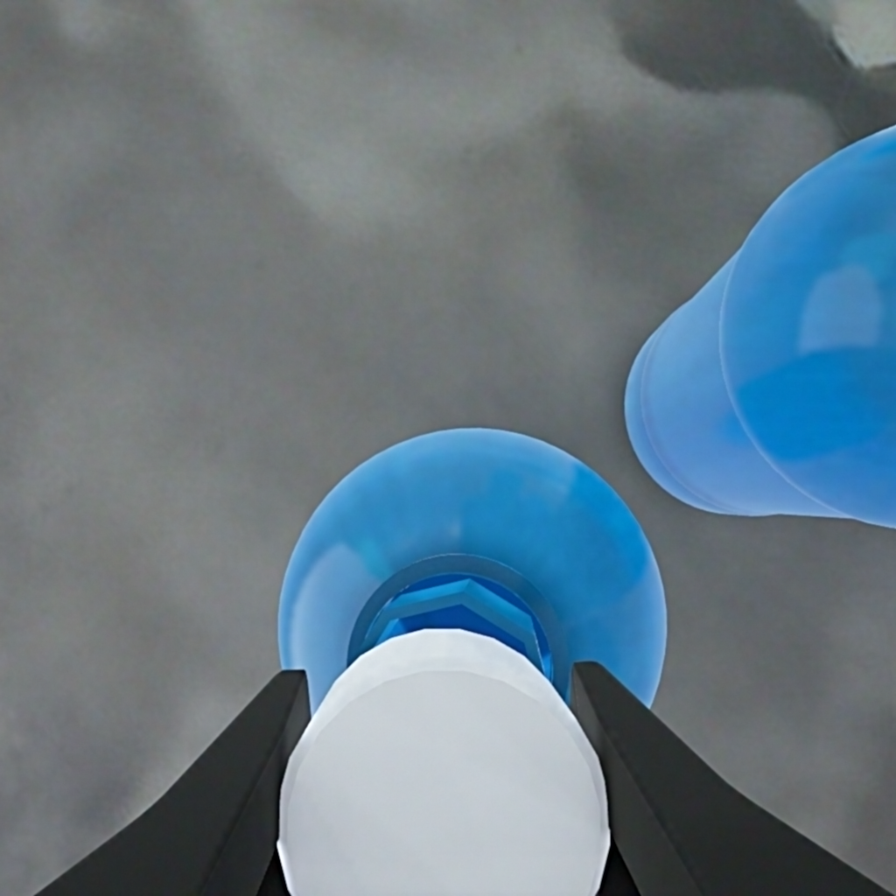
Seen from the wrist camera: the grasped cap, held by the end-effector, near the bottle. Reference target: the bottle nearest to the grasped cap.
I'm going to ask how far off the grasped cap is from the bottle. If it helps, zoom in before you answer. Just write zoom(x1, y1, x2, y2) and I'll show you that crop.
zoom(90, 386, 600, 896)
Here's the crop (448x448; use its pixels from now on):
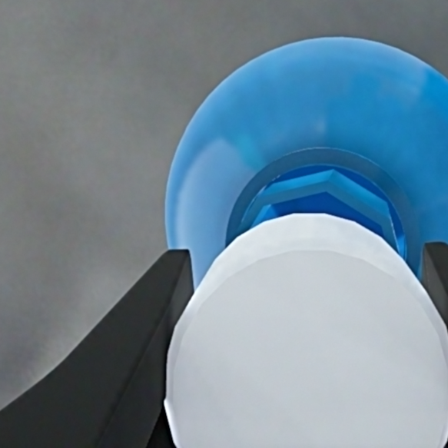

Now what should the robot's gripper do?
Swing the grasped cap's back end 4° to the left, pivoting on its leading end. Shift the grasped cap 6.8 mm toward the top of the picture. Then guide it straight on.

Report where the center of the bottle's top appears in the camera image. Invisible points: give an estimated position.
[312, 275]

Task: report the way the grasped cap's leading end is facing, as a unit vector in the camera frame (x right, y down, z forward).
[-0.01, 0.07, 1.00]

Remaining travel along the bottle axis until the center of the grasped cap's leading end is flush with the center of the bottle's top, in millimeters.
Can't tell exactly from nearly end-on: about 0 to 7 mm. A look from the side would help.

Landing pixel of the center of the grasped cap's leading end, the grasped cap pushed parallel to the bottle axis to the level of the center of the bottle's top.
[310, 326]

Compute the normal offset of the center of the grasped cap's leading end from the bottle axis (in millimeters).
6.8
